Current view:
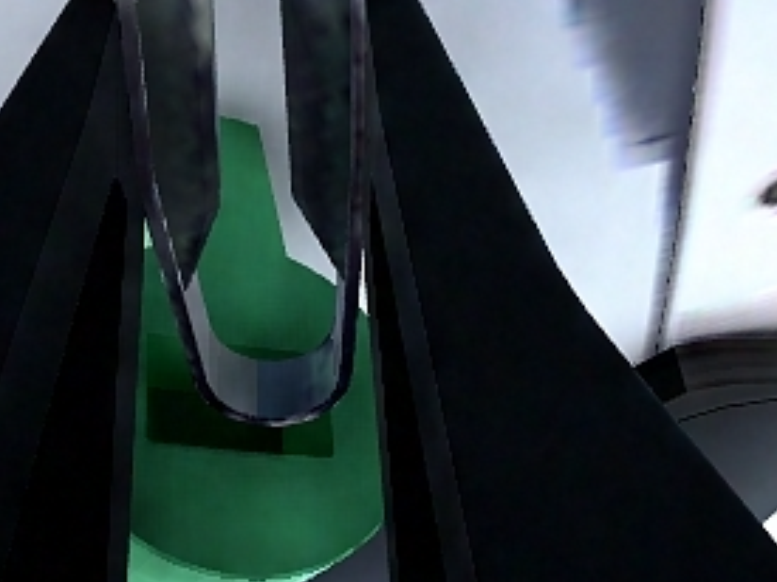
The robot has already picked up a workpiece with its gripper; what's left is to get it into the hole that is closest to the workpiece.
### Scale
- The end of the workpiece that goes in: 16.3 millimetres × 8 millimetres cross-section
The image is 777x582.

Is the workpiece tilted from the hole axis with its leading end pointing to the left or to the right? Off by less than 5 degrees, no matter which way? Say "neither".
Right

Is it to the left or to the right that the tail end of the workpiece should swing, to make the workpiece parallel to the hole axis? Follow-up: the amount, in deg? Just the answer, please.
22 degrees right

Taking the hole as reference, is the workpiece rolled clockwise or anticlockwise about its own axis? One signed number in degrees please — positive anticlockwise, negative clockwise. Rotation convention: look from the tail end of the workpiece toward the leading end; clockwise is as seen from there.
-4
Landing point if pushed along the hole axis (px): [238, 435]

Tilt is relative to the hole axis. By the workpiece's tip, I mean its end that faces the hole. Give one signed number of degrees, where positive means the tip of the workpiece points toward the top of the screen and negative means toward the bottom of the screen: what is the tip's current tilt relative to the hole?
-12

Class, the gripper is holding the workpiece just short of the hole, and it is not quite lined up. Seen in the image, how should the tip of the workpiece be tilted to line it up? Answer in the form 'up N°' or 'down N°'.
up 12°
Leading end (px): [275, 397]
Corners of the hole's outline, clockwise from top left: [147, 332], [325, 354], [334, 457], [145, 441]
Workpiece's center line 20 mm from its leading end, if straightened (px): [354, 313]
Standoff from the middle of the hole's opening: 12 mm
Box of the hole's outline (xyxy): [145, 332, 334, 457]
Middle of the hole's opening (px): [240, 397]

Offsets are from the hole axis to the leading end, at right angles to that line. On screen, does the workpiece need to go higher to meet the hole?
Yes

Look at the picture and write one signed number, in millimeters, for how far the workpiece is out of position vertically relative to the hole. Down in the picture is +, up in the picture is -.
+5 mm
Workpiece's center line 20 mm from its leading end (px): [267, 270]
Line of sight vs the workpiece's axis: 37 degrees
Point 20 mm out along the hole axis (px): [306, 322]
